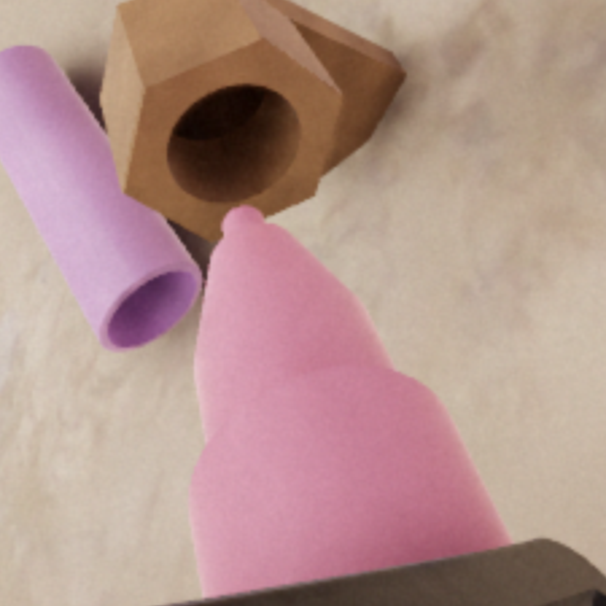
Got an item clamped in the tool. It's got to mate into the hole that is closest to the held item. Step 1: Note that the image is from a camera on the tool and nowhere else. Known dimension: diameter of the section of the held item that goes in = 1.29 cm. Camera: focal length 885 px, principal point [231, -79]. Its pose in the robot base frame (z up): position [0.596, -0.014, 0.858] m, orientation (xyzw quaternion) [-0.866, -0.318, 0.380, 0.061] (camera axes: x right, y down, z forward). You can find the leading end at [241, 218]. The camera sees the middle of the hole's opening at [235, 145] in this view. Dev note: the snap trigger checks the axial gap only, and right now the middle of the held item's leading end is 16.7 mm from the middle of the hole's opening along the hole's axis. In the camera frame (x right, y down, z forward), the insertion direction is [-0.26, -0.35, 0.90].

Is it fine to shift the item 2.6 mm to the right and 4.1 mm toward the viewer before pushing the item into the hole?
Not yet. That move goes the wrong way. Swing the item's tail end 2.5° to the right and 4.7° away from the viewer, pivoting on its leading end. Shift the item 2.6 mm to the right and 4.1 mm away from the viewer. Then slide it straight in.

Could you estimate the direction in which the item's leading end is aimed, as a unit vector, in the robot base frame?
[-0.90, -0.01, -0.44]

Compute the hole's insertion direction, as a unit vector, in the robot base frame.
[-0.94, 0.00, -0.35]

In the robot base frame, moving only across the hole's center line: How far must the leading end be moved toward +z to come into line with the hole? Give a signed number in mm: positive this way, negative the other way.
-4.5

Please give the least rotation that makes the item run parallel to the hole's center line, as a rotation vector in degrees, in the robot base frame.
[0, 5, 0]

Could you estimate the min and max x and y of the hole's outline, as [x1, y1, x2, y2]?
[167, 84, 300, 203]

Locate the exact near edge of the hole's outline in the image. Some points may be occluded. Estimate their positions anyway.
[212, 91]

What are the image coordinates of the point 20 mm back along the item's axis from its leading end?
[288, 363]

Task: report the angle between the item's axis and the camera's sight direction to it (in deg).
37.5°

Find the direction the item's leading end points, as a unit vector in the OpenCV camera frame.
[-0.19, -0.29, 0.94]

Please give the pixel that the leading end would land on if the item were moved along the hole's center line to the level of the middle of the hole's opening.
[204, 129]

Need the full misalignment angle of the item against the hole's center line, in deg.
5.4°
